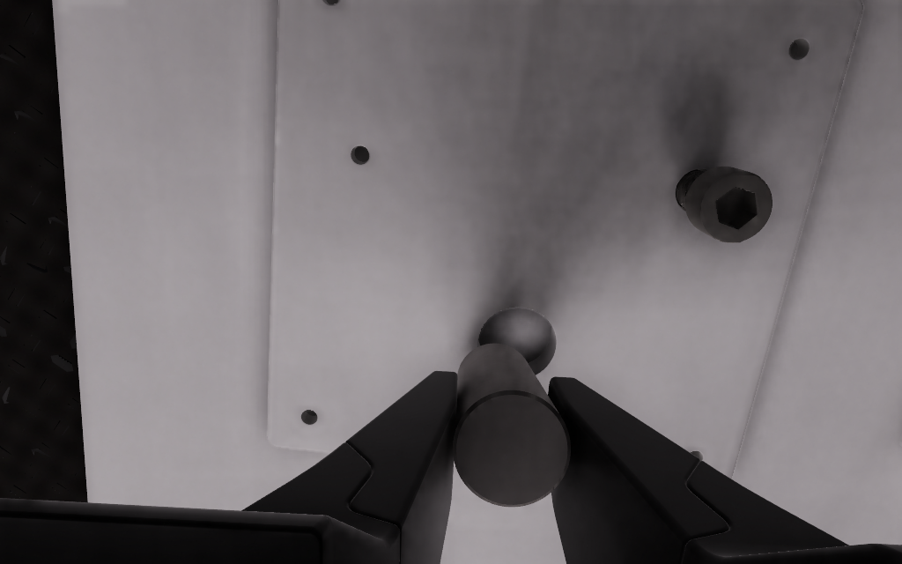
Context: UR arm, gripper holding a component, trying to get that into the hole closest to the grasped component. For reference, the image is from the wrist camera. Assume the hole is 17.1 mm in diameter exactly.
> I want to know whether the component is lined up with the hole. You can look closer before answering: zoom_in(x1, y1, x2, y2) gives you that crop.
zoom_in(330, 184, 710, 564)
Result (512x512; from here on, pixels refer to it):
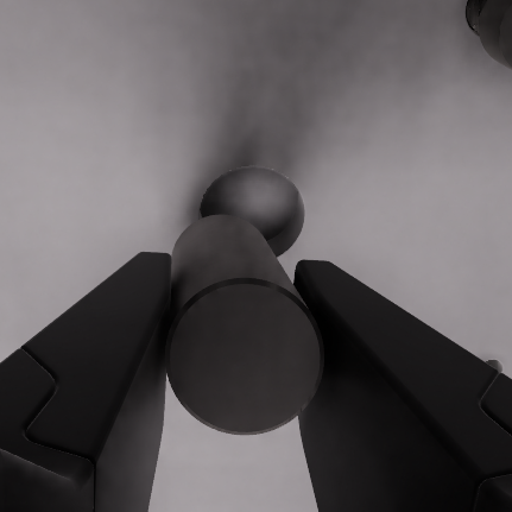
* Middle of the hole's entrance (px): [251, 215]
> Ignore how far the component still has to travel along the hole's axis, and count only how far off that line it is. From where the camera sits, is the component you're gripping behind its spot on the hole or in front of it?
Behind
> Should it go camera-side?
Yes.
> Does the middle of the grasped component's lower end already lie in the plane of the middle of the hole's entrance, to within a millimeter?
No
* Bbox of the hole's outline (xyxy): [200, 166, 304, 263]
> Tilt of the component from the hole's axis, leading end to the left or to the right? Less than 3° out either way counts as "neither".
neither
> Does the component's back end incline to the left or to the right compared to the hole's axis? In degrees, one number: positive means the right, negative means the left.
2
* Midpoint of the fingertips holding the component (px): [218, 295]
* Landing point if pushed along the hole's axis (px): [219, 246]
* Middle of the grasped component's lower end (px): [221, 264]
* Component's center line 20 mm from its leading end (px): [228, 292]
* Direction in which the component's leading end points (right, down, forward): [0.02, -0.03, 1.00]
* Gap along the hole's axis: 6.7 mm
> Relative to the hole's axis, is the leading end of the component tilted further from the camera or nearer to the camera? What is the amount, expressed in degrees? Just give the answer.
15° further
